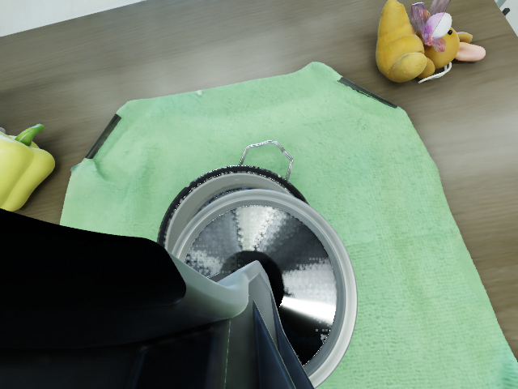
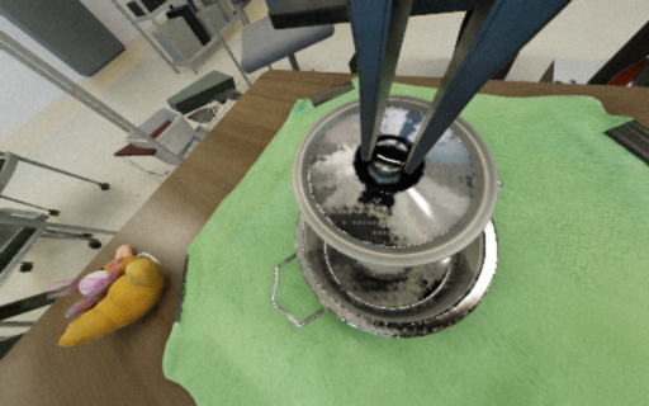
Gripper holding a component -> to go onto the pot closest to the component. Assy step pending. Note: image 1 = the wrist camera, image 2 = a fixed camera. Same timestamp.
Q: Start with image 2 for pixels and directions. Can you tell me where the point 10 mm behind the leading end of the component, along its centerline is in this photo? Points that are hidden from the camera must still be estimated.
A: [389, 155]
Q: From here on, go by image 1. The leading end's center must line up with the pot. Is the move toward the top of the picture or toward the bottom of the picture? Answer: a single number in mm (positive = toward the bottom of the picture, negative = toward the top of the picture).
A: -22.2
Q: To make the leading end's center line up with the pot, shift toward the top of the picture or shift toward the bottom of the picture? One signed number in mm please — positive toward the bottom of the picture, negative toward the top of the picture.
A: -22.2
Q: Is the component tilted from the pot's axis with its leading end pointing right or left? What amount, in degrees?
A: 10 degrees right
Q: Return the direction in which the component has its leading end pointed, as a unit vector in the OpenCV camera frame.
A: [0.27, 0.24, 0.93]
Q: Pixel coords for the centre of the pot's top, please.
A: [235, 242]
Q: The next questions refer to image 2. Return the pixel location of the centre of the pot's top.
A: [382, 224]
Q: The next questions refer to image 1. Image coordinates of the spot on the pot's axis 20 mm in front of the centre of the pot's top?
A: [228, 239]
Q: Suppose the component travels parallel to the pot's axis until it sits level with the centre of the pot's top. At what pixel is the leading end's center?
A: [255, 282]
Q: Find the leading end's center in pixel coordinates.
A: [251, 285]
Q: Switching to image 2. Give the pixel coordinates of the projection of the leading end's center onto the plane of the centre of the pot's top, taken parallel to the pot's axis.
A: [385, 184]
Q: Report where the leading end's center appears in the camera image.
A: [386, 167]
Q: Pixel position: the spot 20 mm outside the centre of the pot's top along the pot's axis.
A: [382, 208]
